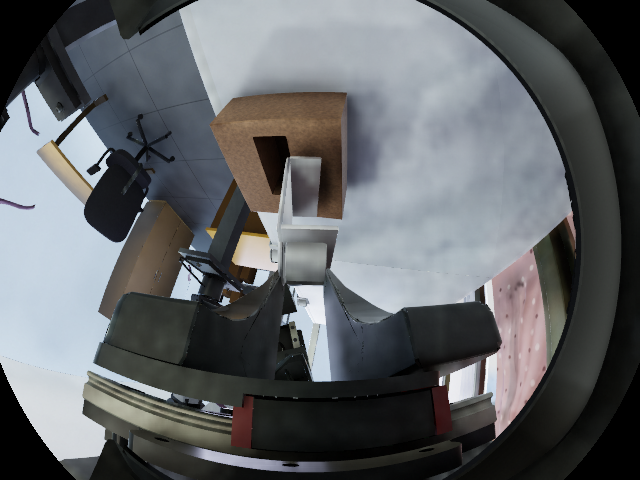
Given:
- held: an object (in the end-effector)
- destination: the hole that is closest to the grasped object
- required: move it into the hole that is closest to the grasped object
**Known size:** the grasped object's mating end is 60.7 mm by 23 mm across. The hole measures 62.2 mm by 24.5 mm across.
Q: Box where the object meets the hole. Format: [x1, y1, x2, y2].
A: [170, 60, 380, 270]
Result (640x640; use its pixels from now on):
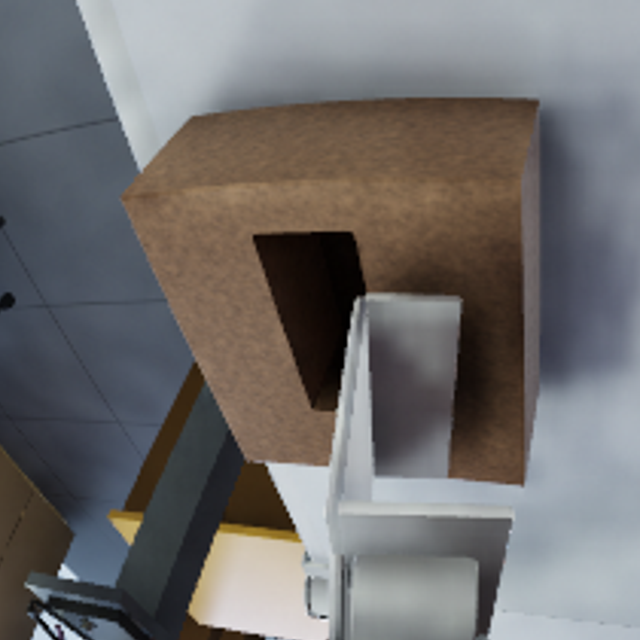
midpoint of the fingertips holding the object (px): [407, 628]
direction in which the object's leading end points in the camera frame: [-0.01, -0.83, 0.56]
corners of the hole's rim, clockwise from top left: [250, 233], [353, 231], [394, 416], [312, 410]
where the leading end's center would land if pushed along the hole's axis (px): [414, 368]
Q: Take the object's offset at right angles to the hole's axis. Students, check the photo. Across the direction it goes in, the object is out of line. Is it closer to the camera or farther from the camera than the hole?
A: Farther
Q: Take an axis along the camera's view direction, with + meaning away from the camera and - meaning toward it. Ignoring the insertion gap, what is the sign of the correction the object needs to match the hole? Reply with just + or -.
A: -
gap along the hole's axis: 8.3 mm
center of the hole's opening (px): [329, 332]
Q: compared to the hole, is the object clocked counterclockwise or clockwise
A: clockwise
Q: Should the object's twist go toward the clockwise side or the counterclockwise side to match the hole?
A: counterclockwise
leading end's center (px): [406, 392]
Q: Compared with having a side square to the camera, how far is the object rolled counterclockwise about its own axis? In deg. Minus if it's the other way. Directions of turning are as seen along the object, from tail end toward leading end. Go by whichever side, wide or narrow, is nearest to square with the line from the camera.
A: 2
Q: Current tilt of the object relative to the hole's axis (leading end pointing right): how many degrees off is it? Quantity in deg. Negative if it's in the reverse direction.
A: -8
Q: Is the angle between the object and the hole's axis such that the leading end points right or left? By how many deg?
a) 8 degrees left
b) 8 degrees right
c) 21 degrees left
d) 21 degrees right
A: a
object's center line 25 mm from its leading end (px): [402, 469]
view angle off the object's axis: 44 degrees
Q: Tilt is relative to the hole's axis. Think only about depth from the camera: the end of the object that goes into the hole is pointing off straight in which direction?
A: Away from the camera
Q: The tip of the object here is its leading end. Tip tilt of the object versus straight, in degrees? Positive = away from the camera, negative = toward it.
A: +8°
